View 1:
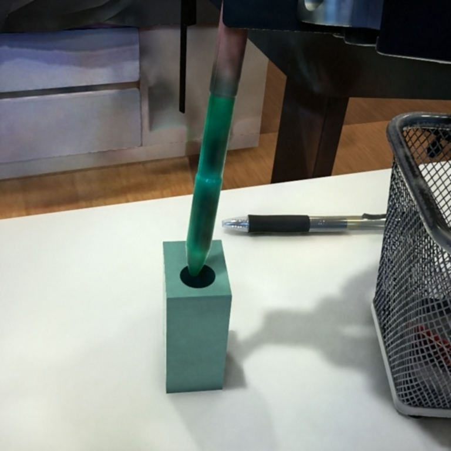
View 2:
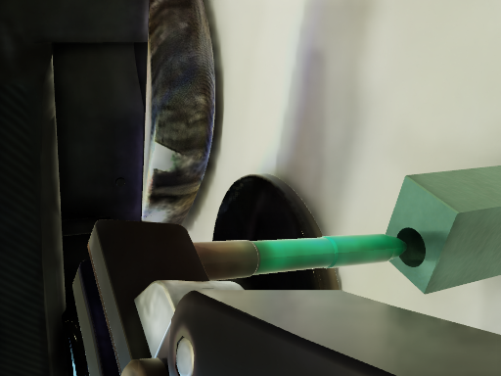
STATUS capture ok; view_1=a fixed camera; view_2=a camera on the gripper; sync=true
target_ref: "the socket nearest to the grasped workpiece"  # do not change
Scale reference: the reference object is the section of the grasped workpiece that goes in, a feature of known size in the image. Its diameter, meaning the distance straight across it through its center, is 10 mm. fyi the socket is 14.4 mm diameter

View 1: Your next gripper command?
Tilt the grasped workpiece's rear end 6° left and 13° to the near side, pivoting on its leading end. Move the grasped workpiece 1.7 mm right. Then guide it straight in.
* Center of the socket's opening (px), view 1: (197, 275)
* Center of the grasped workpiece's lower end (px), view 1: (193, 274)
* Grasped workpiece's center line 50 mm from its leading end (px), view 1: (212, 156)
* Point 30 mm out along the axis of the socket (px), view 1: (200, 216)
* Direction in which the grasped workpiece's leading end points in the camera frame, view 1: [-0.16, 0.89, 0.42]
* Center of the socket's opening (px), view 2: (410, 247)
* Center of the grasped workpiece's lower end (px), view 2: (403, 246)
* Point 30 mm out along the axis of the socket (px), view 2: (343, 260)
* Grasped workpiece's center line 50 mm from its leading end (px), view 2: (307, 253)
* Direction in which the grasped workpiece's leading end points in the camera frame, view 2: [0.78, 0.03, 0.63]
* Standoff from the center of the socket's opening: 1.2 mm
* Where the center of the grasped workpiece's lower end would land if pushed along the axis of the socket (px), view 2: (406, 245)
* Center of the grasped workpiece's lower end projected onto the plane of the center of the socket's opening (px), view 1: (193, 276)

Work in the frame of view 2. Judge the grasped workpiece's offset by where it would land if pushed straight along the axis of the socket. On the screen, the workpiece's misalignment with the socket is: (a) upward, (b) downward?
(a) upward
